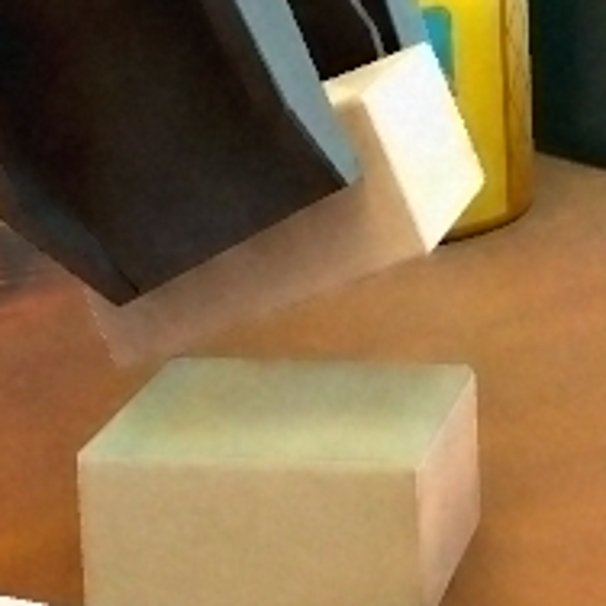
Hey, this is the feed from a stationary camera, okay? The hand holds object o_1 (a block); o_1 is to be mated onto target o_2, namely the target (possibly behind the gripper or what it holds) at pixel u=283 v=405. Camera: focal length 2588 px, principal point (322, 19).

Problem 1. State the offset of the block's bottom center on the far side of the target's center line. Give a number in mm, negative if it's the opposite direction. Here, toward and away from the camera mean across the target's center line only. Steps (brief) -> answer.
Bottom at (312, 274), target at (283, 405)
Gap along the axis ≈ 11.4 mm
Pushed straight on, it lands at (317, 398)
Its miss has a component of 5.4 px further from the camera
Scale that way ≈ 3.32 px/mm
Offset = 5.4 / 3.32 = 1.6 mm
Answer: 1.6
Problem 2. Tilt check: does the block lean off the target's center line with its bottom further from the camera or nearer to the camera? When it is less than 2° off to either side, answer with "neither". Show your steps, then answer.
If it were straight, the block would be seen about 76° from end-on
It's seen about 82° from end-on
Its back end leans 82 - 76 = 6° further from the camera, so its bottom points nearer to the camera
Answer: nearer
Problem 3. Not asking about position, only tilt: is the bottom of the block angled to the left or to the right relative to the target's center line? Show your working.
Bottom at (312, 274)
10 mm back along its center line: (268, 172)
If it were straight, that would be at (307, 165)
The difference has a component of 39.4 px to the left
At about 11.25 px/mm, that's 39.4 / 11.25 = 3.5 mm
Its back end leans asin(3.5 / 10) = 20° that way, so its bottom points to the right
Answer: right
